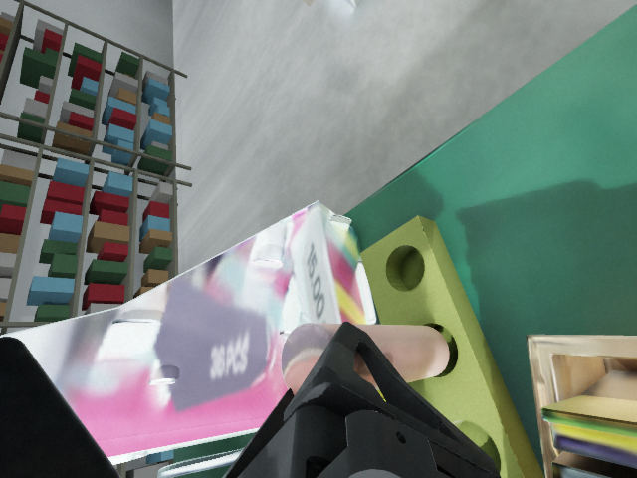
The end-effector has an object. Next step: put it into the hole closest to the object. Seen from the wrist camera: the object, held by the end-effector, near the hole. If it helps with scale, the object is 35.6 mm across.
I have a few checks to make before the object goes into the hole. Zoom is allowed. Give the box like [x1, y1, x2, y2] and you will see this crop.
[280, 250, 500, 470]
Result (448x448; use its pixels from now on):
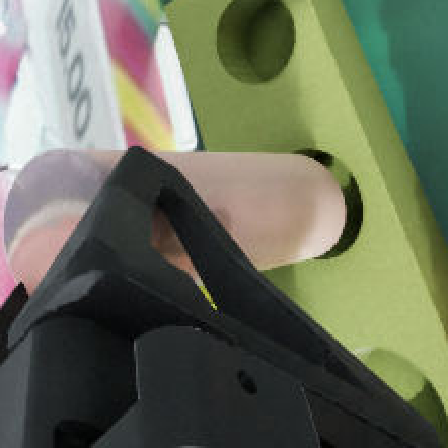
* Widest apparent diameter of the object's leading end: 107 px
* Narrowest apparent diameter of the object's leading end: 92 px
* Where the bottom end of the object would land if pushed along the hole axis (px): (305, 204)
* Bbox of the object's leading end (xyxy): [251, 154, 347, 258]
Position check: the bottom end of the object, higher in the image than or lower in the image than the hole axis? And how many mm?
0 mm
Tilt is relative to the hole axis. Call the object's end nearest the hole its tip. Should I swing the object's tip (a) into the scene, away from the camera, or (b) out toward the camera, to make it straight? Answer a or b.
b
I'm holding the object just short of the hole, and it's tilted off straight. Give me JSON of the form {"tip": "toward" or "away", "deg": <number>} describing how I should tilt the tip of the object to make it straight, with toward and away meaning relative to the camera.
{"tip": "toward", "deg": 9}
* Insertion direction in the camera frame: [0.75, 0.16, 0.64]
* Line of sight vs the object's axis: 24 degrees
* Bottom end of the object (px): (297, 205)
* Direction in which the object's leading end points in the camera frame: [0.65, 0.19, 0.74]
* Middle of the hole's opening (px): (312, 203)
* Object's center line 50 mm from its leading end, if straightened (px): (207, 212)
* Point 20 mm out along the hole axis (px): (280, 205)
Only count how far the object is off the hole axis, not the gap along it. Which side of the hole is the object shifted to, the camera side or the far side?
The far side, 3 mm.
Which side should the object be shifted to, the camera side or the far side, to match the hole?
The camera side, 3 mm.
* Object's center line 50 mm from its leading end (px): (227, 212)
